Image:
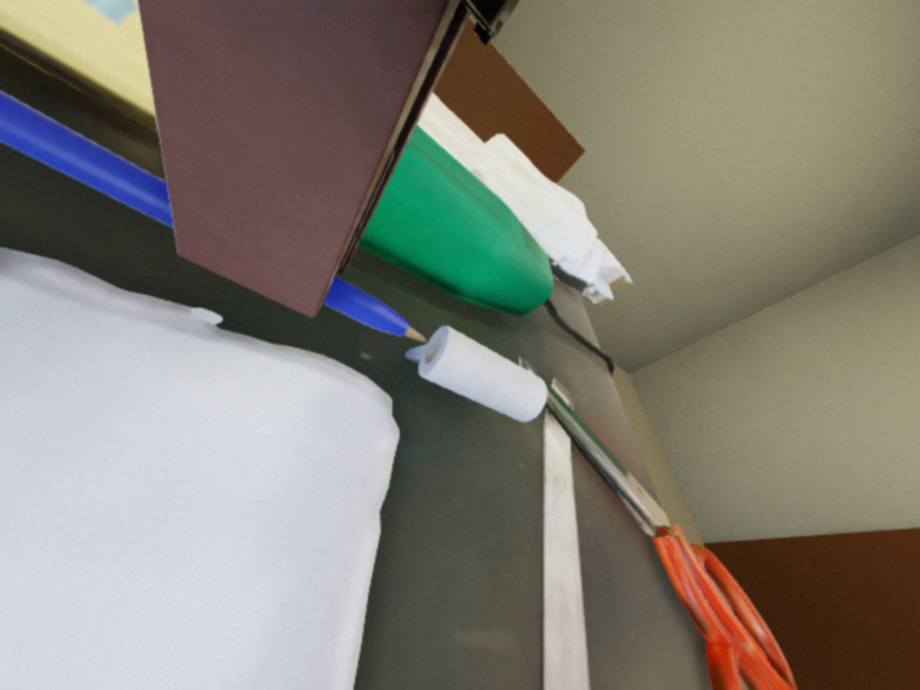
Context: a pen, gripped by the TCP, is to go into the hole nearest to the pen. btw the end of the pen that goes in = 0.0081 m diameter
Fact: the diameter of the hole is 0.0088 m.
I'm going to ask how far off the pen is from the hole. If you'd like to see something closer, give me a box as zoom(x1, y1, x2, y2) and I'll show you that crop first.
zoom(330, 250, 480, 400)
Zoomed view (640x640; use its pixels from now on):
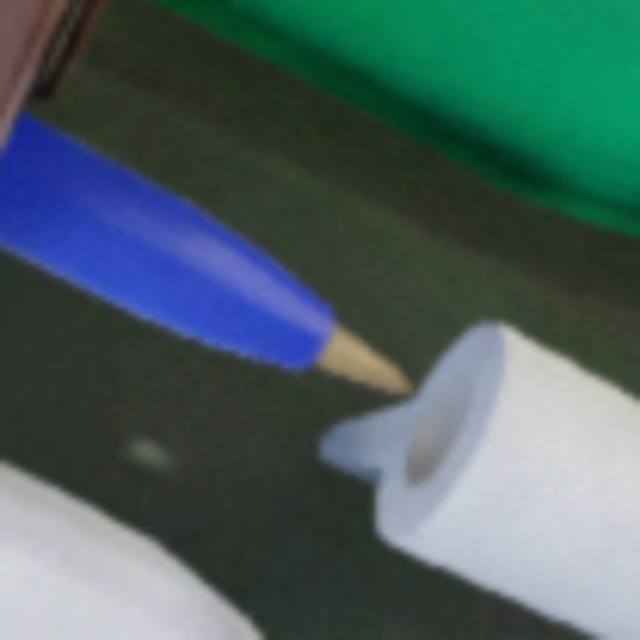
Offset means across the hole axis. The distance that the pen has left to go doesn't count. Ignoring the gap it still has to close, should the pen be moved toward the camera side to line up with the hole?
Yes
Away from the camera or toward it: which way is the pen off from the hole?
away
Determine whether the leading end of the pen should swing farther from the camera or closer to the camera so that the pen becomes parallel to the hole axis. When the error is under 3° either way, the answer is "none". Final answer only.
none
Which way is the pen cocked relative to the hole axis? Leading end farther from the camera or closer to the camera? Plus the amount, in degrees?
0°
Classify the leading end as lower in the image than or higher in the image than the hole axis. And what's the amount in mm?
Higher, 2 mm
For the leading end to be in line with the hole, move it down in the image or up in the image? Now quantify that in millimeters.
Down, 2 mm
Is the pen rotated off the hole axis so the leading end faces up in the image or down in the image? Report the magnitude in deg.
Down, 1°
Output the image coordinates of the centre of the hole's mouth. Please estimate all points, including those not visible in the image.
[438, 429]
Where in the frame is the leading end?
[414, 391]
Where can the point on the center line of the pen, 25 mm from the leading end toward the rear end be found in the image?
[82, 216]
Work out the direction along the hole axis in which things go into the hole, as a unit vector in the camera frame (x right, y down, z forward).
[0.81, 0.44, 0.40]
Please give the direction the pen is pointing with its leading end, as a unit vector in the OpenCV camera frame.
[0.80, 0.44, 0.39]
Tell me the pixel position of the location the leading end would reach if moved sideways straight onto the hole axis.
[418, 419]
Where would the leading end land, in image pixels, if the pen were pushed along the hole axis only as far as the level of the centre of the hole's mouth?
[432, 401]
